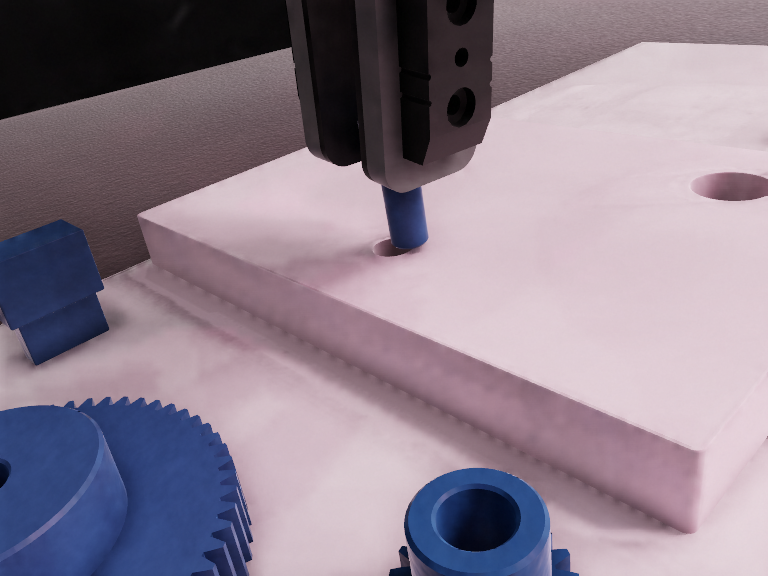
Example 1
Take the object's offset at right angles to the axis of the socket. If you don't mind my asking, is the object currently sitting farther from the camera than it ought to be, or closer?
closer
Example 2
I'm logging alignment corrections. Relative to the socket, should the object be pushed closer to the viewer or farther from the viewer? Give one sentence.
It should be pushed farther from the viewer.
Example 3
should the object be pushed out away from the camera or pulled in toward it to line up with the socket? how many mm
pushed out away from the camera, 1.2 mm
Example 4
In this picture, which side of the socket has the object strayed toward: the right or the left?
It has strayed toward the right.
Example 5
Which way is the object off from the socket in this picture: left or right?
right
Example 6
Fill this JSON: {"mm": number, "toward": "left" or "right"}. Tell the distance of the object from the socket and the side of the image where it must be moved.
{"mm": 3.6, "toward": "left"}
